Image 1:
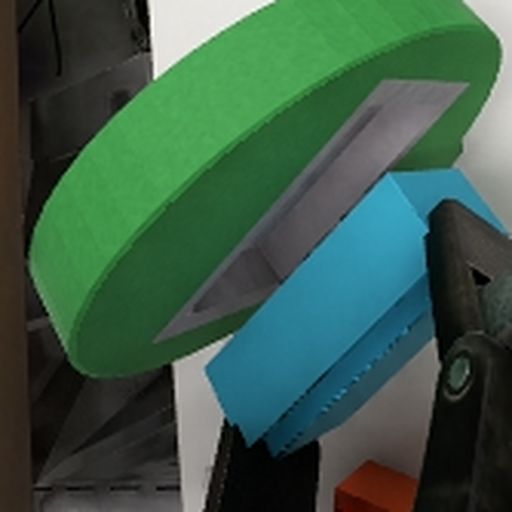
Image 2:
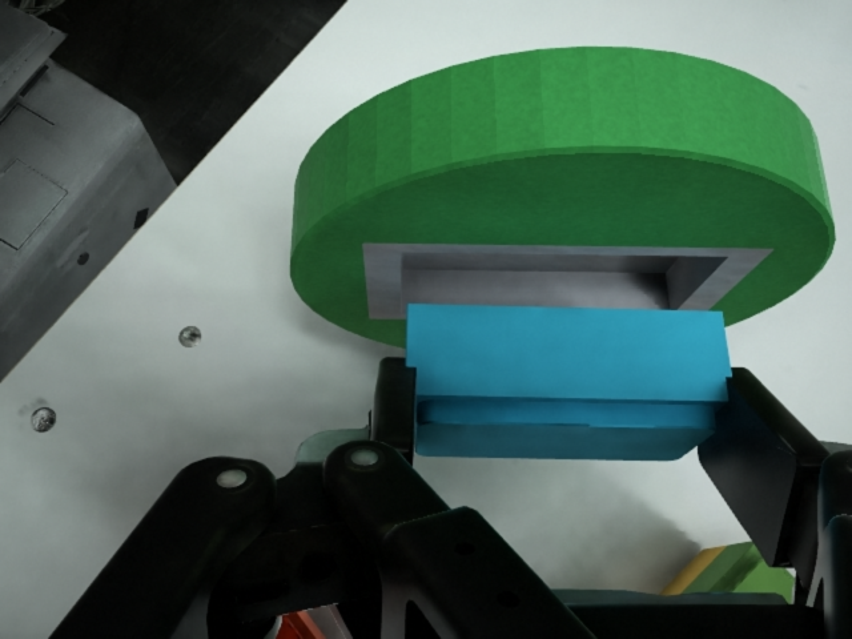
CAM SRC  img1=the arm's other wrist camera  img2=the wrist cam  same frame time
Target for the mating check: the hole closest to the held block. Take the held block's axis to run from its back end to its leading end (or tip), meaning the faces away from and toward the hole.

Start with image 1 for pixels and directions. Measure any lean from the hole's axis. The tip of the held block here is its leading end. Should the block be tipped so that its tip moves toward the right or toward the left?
Its tip should move toward the left.

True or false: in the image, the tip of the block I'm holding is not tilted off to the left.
True

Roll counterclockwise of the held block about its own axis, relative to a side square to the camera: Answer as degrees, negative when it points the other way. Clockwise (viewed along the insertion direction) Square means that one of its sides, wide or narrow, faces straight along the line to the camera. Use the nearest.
34

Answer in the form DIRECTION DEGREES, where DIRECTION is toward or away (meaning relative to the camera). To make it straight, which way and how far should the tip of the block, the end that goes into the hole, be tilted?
toward 3

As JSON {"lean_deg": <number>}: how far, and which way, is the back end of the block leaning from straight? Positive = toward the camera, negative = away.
{"lean_deg": 3}

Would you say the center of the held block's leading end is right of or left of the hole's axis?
Left

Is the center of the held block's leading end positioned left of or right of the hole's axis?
Left

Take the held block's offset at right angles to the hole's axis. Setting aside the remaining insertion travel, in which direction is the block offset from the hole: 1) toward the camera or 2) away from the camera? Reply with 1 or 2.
1
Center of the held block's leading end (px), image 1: [335, 264]
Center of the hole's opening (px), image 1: [320, 205]
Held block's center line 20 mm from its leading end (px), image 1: [384, 344]
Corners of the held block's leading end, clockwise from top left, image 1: [387, 172], [458, 167], [295, 335], [202, 368]
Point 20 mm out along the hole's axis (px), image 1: [369, 274]
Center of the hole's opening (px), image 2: [549, 287]
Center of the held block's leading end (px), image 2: [551, 337]
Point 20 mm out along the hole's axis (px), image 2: [554, 370]
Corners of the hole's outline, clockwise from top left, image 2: [401, 252], [728, 256], [670, 316], [400, 313]
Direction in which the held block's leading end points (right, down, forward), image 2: [0.01, -0.91, 0.41]
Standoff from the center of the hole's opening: 14 mm
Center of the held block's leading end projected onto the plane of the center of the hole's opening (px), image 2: [547, 276]
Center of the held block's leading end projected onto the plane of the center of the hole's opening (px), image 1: [300, 214]

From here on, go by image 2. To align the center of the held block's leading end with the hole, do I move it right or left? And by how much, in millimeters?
0 mm

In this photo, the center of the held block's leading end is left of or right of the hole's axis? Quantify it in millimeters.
0 mm

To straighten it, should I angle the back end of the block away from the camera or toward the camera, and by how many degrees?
Away from the camera, 4 degrees
